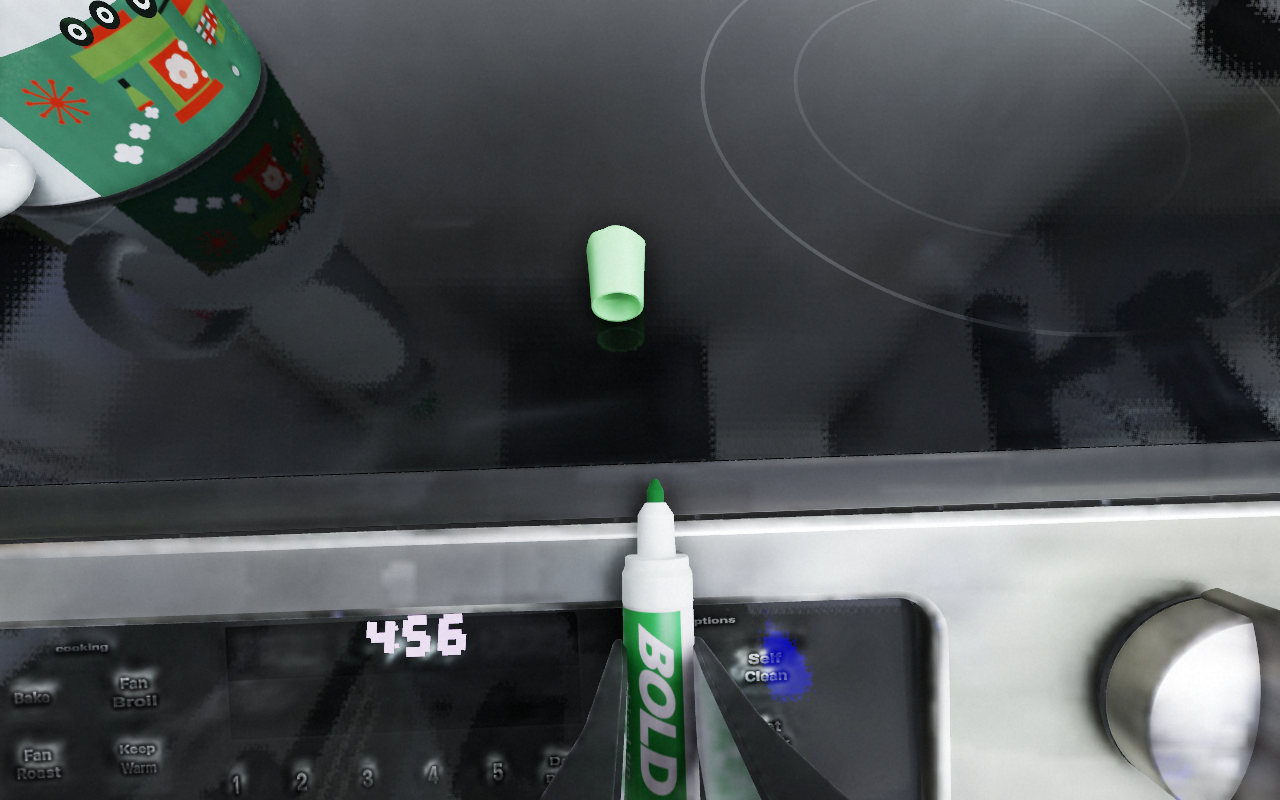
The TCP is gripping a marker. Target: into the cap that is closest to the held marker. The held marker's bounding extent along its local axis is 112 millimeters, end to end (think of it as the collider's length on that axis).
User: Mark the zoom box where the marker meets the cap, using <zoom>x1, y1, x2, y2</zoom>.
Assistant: <zoom>450, 130, 900, 580</zoom>
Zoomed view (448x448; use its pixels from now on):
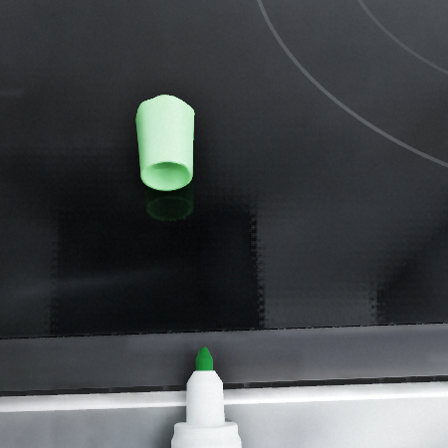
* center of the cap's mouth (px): (166, 176)
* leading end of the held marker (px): (203, 347)
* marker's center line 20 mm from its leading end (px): (205, 427)
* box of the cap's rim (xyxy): [143, 162, 189, 189]
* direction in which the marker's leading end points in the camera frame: [-0.02, -0.98, 0.20]
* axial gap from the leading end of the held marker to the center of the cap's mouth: 52.7 mm
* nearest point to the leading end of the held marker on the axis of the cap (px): (172, 347)
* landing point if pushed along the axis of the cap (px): (193, 178)
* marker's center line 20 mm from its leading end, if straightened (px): (208, 428)
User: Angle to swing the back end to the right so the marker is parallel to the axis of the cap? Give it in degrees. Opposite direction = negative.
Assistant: +2
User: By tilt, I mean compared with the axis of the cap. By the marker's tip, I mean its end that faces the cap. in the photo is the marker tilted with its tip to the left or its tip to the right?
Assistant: right
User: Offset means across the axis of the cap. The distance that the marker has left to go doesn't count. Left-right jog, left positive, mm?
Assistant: 8.1 mm
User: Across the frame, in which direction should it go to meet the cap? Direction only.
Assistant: left
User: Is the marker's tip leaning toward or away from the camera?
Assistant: It's leaning toward the camera.
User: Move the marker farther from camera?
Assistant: No
